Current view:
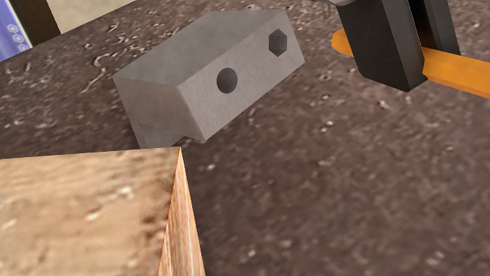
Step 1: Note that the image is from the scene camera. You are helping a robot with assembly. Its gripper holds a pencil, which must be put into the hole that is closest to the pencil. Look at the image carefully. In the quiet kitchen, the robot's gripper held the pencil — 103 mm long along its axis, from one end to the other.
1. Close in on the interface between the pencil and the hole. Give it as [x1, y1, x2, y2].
[230, 0, 360, 130]
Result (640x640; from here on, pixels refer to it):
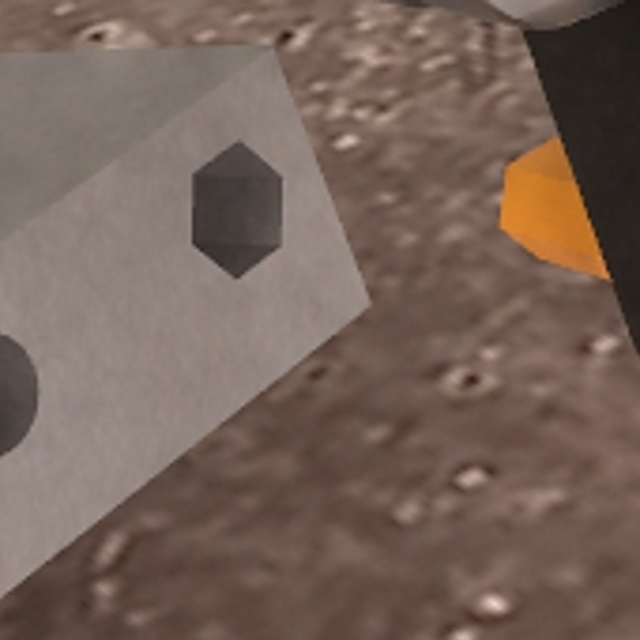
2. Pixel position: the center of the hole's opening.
(237, 210)
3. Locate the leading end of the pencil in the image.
(547, 198)
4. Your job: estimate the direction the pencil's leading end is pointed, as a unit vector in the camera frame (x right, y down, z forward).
[-0.40, -0.30, 0.87]
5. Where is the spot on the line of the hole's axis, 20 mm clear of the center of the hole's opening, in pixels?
(428, 217)
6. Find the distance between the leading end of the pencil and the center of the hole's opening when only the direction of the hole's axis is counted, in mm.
32.7 mm
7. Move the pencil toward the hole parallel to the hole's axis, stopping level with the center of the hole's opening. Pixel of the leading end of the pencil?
(218, 188)
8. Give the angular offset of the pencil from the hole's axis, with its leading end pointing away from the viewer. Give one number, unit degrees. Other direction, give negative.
14
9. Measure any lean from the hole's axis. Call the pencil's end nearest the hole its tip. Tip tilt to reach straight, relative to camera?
14° toward the camera.
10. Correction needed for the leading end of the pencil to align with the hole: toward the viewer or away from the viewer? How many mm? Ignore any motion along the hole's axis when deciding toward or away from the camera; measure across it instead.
Away, 2.0 mm
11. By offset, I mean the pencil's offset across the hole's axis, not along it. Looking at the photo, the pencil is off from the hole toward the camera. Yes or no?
Yes
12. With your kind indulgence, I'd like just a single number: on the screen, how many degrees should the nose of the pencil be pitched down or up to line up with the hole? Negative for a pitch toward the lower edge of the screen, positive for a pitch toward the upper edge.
-8°
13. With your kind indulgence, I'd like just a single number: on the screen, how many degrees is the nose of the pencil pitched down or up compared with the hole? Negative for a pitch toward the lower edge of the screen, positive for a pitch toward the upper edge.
+8°
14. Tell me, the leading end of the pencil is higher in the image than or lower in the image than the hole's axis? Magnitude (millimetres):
Higher, 1.5 mm
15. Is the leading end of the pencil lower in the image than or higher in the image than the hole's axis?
Higher
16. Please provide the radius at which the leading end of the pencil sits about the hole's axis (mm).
2.5 mm
